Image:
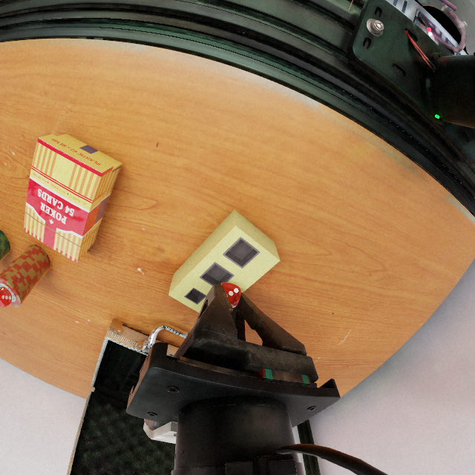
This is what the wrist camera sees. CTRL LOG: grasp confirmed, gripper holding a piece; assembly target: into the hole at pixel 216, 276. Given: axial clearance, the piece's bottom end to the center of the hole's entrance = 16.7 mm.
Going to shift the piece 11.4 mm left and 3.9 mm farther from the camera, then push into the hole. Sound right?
Not yet. Tilt the piece's rear end 14.7 degrees right and 32.9 degrees closer to the camera, pivoting on its leading end. Twist it 20.7 degrees clockwise, as seen from its rear end. Then make that move, and push it straight in.
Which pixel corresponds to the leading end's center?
(230, 285)
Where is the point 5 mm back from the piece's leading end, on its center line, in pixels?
(229, 291)
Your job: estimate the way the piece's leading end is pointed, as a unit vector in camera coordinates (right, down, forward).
[0.24, -0.85, 0.46]
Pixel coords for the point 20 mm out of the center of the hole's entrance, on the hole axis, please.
(216, 292)
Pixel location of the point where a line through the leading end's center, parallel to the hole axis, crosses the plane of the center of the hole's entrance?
(230, 272)
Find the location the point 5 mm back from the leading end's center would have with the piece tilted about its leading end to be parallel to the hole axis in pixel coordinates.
(230, 290)
